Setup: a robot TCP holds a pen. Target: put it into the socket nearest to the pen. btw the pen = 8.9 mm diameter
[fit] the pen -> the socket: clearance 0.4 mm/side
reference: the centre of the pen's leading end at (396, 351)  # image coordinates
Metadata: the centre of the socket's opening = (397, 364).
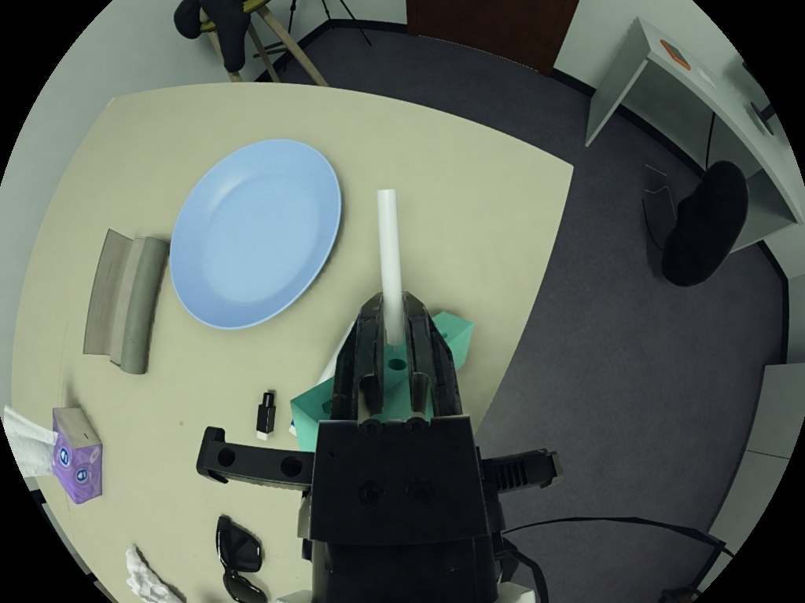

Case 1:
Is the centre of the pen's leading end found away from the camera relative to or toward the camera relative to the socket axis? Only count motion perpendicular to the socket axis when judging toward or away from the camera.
away
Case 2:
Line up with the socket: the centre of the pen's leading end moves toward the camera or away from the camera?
toward
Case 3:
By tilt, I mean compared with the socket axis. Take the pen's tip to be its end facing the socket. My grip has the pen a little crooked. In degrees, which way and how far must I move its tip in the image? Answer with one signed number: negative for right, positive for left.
8°
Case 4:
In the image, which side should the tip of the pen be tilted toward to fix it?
Left
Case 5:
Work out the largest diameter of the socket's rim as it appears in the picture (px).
20
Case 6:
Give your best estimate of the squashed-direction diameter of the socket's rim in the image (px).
11
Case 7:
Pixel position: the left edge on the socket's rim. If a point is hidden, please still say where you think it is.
(387, 363)
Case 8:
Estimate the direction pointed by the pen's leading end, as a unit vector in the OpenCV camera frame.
[0.05, 0.93, 0.38]
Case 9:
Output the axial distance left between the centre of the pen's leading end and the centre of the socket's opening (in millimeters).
1.6
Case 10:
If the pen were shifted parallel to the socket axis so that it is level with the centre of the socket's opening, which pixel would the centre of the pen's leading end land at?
(396, 354)
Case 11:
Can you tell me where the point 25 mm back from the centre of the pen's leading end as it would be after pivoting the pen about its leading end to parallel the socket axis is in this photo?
(400, 306)
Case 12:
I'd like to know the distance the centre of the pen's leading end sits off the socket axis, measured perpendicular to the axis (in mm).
9.2
